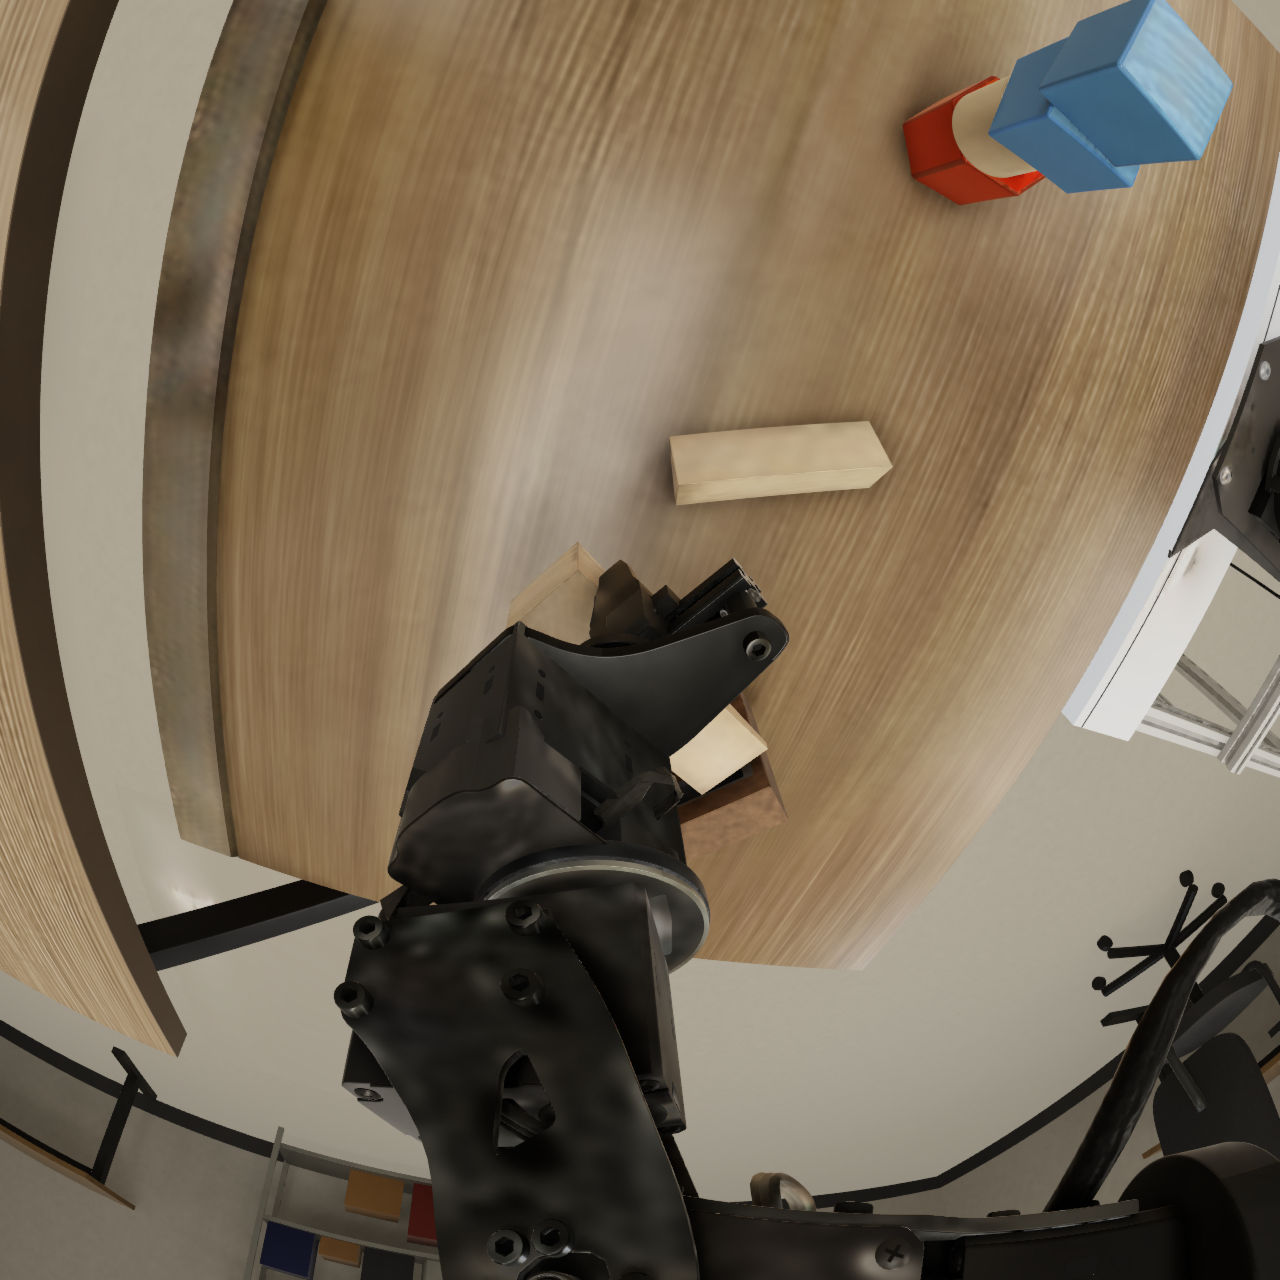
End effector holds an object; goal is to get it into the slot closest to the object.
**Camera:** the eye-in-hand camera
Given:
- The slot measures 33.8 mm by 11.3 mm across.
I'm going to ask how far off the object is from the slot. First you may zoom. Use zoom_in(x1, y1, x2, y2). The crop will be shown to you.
zoom_in(420, 500, 930, 1010)
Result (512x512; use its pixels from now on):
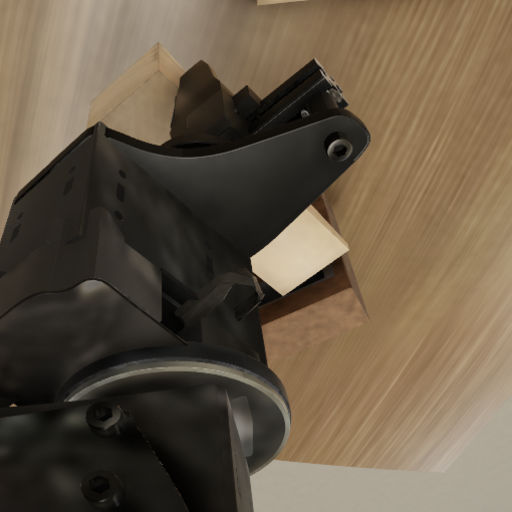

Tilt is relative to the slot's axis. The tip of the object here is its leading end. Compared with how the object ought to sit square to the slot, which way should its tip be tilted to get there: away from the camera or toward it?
Away from the camera

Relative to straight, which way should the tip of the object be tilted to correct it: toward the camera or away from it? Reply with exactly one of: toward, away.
away

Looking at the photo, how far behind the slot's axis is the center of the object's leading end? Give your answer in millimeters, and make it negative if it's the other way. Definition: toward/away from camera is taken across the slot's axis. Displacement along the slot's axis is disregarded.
-12.0

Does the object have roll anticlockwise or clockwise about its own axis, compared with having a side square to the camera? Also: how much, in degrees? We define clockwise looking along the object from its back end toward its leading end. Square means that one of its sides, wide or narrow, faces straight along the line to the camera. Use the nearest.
20.7° clockwise

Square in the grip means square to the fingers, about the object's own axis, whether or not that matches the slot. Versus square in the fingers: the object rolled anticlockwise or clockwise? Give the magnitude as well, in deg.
0.4° anticlockwise
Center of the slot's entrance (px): (279, 286)
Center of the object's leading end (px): (316, 271)
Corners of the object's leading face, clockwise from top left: (282, 289), (348, 244), (351, 251), (283, 297)
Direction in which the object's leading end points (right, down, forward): [0.66, 0.65, 0.37]
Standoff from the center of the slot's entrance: 7.1 mm
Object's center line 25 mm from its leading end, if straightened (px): (285, 219)
